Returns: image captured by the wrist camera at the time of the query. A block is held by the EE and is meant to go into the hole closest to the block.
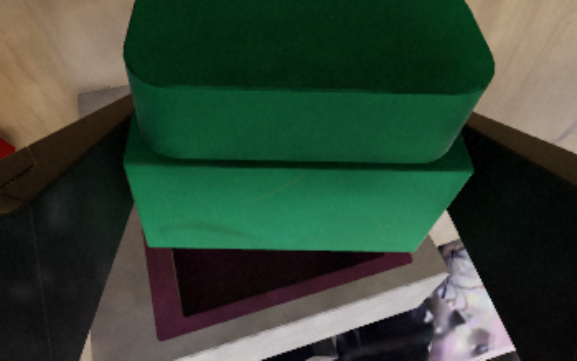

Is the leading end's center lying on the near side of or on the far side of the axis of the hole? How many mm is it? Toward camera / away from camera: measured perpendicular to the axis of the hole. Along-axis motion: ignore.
Near side, 7 mm
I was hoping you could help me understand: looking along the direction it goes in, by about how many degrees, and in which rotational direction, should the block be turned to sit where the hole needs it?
16° counterclockwise
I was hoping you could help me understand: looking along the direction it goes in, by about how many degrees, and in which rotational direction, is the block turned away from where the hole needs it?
16° clockwise
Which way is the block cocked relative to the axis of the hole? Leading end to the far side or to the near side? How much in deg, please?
0°
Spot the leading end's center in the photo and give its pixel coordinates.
(279, 187)
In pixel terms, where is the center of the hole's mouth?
(271, 231)
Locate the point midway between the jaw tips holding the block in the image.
(279, 118)
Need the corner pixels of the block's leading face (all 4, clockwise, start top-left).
(163, 132), (389, 136), (416, 252), (146, 247)
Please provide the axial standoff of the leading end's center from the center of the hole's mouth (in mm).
45 mm
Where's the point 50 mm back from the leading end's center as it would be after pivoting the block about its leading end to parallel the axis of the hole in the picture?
(301, 57)
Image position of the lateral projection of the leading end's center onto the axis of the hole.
(283, 162)
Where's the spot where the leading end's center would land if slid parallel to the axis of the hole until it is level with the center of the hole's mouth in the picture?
(267, 252)
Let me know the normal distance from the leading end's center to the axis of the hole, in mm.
7 mm
